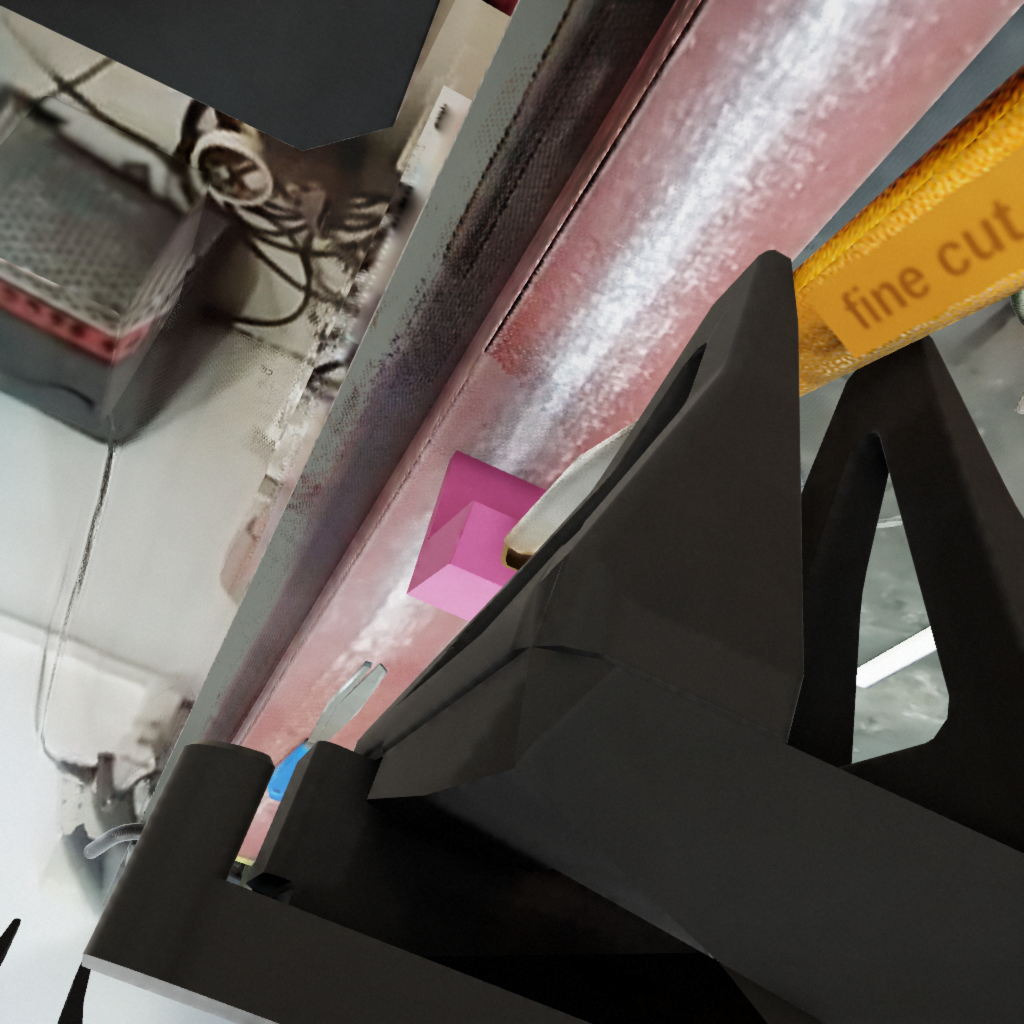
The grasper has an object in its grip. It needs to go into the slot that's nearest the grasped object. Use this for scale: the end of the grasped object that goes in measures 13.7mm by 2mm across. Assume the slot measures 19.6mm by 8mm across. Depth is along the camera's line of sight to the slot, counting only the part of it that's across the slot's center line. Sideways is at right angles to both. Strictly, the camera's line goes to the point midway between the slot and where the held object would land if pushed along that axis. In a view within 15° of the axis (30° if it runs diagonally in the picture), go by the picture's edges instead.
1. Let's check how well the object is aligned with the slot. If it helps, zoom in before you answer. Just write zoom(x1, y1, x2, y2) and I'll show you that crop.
zoom(400, 460, 600, 660)
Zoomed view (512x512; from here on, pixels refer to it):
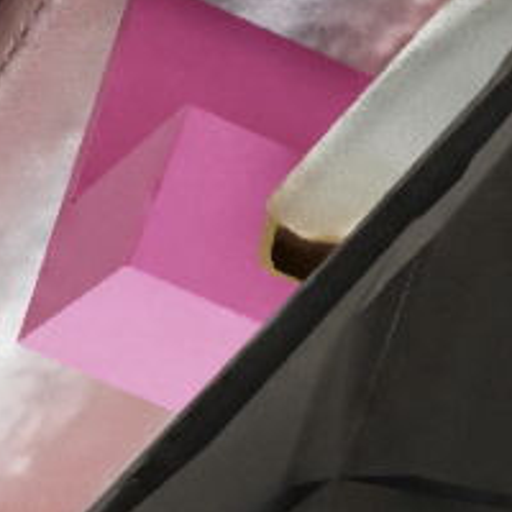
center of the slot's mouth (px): x=367, y=267
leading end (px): x=296, y=226
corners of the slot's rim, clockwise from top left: x=290, y=189, x=469, y=269, x=443, y=343, x=262, y=264
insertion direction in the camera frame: [-0.30, 0.22, 0.93]
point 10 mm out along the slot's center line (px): x=402, y=248
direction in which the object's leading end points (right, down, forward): [-0.30, 0.24, 0.92]
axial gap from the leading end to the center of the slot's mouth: 1.8 mm
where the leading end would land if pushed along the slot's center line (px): x=290, y=229
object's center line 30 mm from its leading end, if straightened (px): x=402, y=160

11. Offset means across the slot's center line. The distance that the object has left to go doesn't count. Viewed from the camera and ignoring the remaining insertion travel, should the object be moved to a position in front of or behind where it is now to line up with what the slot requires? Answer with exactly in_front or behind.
behind
